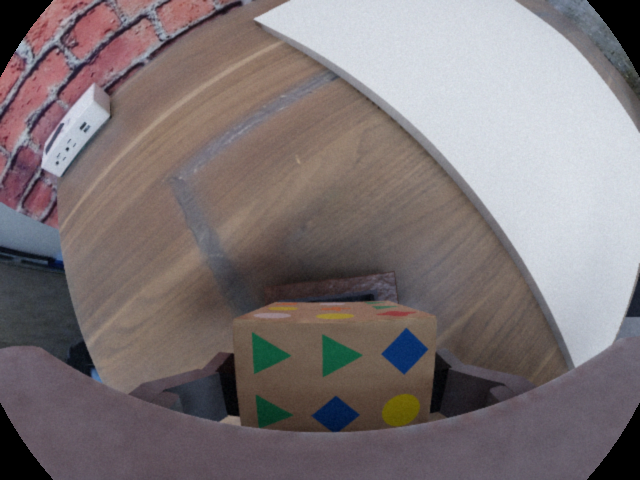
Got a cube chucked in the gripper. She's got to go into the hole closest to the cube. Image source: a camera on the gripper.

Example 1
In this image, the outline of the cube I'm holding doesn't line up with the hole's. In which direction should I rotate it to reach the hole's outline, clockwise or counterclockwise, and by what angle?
Counterclockwise, 6°.
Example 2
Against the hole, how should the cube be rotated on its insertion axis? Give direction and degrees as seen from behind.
Anticlockwise 6°
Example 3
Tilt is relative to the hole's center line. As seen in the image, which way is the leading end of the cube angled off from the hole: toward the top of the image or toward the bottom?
top
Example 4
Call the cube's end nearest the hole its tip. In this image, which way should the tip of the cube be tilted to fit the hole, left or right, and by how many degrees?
Right, 2 degrees
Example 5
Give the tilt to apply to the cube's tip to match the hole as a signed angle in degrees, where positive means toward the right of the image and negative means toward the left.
+2°
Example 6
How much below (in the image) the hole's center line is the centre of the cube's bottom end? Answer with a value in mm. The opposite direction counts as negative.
-1.0
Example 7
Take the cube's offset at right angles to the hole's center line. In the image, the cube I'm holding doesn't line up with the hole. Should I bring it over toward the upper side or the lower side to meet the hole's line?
lower
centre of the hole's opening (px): (332, 344)
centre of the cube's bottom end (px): (332, 357)
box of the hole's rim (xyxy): [281, 293, 382, 389]
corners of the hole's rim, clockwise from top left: (281, 303), (373, 293), (382, 380), (292, 389)
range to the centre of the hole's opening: 15.3 cm
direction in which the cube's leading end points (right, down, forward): [0.03, 0.16, 0.99]
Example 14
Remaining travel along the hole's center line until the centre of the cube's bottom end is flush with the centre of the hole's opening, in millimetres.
Hard to tell from nearly end-on: roughly 29 to 46 mm. A look from the side would help.
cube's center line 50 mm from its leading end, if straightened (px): (327, 403)
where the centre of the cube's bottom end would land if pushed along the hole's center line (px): (333, 343)
